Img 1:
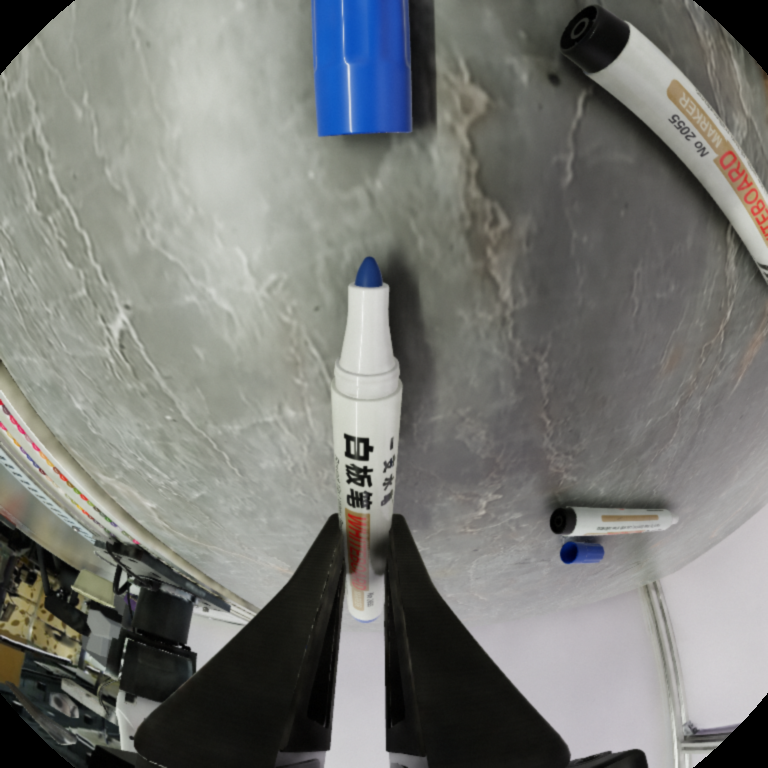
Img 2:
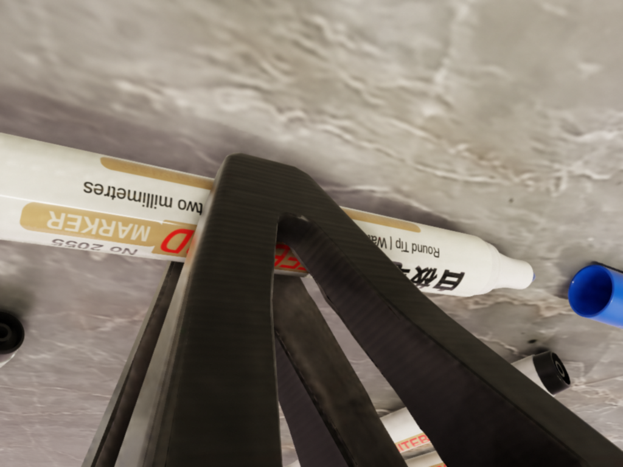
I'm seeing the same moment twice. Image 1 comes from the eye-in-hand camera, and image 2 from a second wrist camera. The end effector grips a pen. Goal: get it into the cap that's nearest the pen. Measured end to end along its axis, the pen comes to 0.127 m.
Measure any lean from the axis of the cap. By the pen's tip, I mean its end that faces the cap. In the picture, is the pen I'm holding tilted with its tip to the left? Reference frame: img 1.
No
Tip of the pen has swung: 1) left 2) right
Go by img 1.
2
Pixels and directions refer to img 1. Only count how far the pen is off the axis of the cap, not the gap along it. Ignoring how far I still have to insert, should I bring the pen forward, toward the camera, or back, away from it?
I should bring it back.
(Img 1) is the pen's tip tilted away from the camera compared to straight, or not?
yes
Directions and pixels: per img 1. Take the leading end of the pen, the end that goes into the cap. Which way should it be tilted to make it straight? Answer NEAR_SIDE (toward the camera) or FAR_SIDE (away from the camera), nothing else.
NEAR_SIDE
